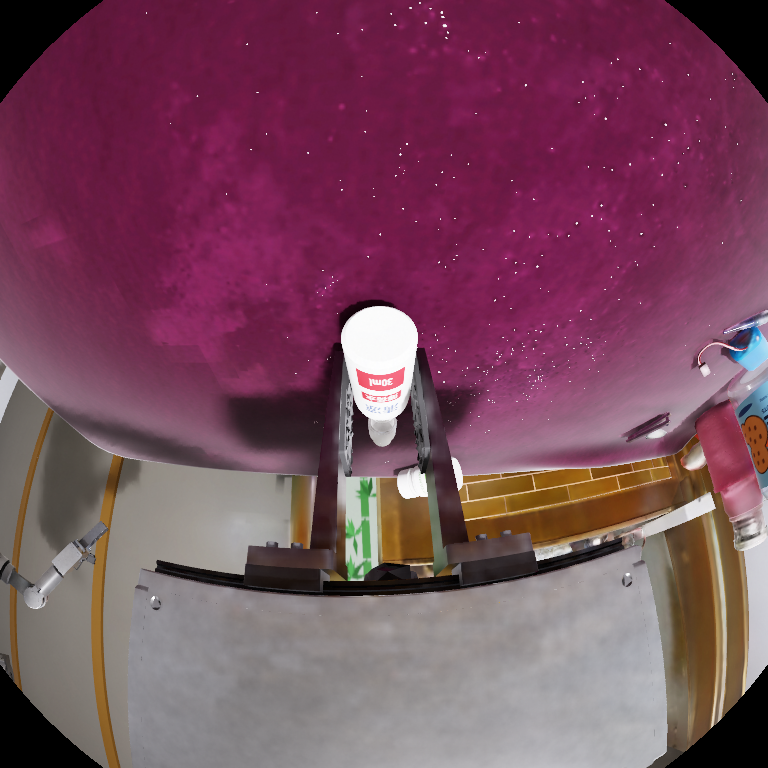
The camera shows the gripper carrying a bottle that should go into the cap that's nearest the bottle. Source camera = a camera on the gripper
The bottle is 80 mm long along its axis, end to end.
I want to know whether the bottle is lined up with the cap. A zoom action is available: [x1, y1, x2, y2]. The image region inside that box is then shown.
[320, 350, 430, 460]
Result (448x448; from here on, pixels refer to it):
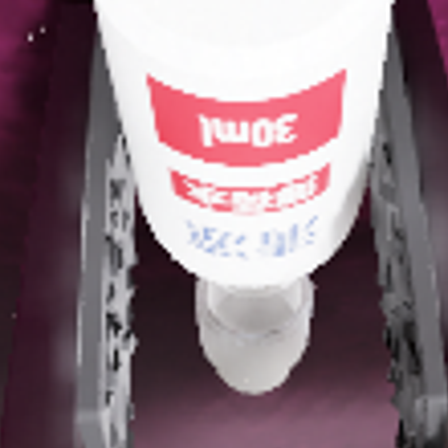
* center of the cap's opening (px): (254, 290)
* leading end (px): (254, 251)
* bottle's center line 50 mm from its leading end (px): (247, 86)
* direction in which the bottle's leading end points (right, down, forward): [0.01, 0.44, 0.90]
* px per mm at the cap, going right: 6.4
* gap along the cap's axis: 19.8 mm
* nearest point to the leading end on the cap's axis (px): (255, 230)
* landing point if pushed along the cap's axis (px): (253, 310)
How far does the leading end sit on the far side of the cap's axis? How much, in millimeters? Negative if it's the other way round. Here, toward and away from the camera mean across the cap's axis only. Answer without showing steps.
-3.4
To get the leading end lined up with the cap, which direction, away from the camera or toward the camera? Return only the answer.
away
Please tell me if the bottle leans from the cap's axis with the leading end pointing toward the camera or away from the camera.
away
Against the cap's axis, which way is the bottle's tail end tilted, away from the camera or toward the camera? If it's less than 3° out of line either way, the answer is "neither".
toward
